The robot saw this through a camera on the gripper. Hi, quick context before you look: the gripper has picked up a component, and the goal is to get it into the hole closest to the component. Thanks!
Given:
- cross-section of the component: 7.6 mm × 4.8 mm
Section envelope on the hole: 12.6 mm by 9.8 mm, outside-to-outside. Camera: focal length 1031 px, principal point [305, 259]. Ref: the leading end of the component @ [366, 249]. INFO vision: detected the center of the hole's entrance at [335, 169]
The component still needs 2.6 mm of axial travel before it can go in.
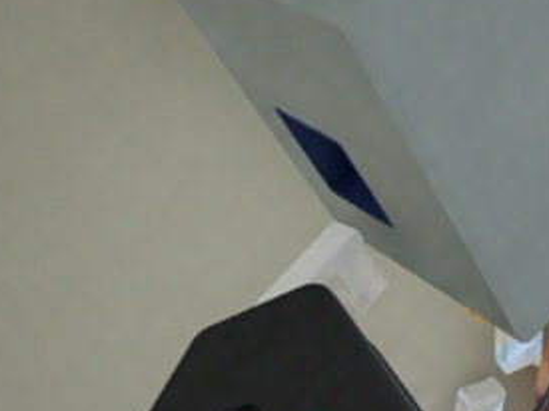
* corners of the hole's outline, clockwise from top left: [276, 110], [339, 145], [392, 227], [331, 190]
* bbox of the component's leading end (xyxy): [335, 221, 392, 277]
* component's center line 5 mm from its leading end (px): [332, 285]
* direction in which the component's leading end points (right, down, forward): [0.68, -0.71, 0.17]
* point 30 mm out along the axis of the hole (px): [114, 399]
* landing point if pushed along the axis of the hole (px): [383, 231]

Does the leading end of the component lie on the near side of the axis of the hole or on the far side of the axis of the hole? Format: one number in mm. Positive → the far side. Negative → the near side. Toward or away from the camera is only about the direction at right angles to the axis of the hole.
5.3

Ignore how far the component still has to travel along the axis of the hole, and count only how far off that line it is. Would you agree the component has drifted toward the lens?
No

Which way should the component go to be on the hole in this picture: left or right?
left

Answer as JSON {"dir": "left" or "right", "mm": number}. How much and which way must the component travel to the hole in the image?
{"dir": "left", "mm": 7.6}

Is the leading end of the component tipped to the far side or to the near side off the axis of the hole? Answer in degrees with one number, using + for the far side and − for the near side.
1

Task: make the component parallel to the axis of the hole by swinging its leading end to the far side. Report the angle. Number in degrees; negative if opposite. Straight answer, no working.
-1

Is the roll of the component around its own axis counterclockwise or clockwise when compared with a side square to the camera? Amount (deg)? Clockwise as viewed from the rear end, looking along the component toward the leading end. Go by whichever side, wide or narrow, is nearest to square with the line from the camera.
clockwise, 31 degrees

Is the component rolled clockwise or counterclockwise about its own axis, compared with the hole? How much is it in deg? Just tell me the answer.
counterclockwise, 16 degrees

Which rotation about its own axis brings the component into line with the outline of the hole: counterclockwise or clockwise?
clockwise
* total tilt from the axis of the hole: 1 degree
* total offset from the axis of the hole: 9.3 mm
